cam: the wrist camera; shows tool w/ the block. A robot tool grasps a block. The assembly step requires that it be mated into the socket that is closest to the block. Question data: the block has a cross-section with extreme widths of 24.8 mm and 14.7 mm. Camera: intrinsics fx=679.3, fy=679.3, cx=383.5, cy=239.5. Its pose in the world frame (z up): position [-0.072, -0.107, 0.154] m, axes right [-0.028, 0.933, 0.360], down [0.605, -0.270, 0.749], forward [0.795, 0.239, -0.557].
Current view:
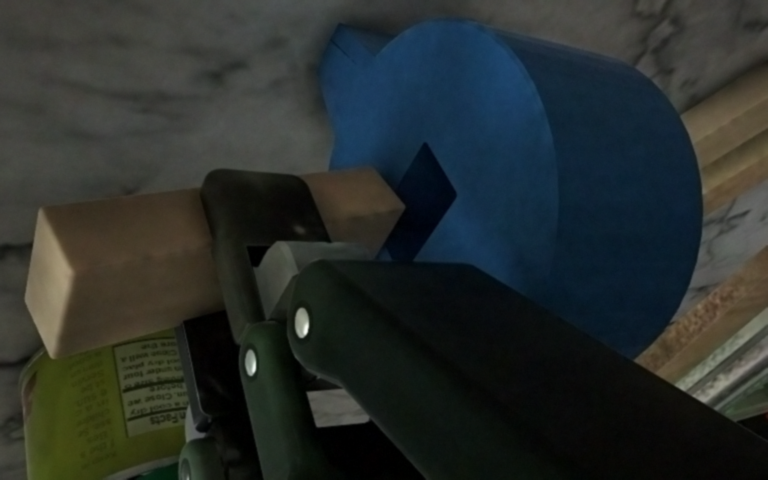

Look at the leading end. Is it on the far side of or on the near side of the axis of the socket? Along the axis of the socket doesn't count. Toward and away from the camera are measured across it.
Far side
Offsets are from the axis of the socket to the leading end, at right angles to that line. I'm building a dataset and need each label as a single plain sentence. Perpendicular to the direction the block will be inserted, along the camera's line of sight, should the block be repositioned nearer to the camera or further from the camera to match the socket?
It should be repositioned nearer to the camera.
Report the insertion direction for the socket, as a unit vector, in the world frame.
[0.43, 0.90, 0.00]
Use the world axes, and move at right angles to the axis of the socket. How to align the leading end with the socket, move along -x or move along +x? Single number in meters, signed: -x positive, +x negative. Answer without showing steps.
0.0112
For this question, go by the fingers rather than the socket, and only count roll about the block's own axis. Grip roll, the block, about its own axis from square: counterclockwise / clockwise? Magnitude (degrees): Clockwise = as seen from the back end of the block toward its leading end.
Counterclockwise, 2°
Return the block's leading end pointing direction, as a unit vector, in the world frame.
[0.42, 0.87, -0.25]
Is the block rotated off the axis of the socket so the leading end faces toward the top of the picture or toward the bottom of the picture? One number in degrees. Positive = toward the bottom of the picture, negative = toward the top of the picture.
-10
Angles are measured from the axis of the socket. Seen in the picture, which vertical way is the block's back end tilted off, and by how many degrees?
Down, 10°
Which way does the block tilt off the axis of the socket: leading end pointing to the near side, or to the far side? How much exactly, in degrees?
Far side, 11°
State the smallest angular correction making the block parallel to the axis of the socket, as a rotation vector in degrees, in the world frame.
[13, -6, 1]
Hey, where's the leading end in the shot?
x=368, y=221
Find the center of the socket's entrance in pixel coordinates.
x=412, y=210
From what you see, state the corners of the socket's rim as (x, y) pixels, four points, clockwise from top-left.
x=425, y=140, x=458, y=195, x=400, y=278, x=374, y=223
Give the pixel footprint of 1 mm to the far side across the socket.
2.6
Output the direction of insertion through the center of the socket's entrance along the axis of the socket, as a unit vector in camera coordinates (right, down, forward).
[0.83, 0.01, 0.55]
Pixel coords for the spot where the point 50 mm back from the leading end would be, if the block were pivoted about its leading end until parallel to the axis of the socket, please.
x=162, y=215
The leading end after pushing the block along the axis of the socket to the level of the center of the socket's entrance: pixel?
x=378, y=222
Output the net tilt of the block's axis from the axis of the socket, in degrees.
14°
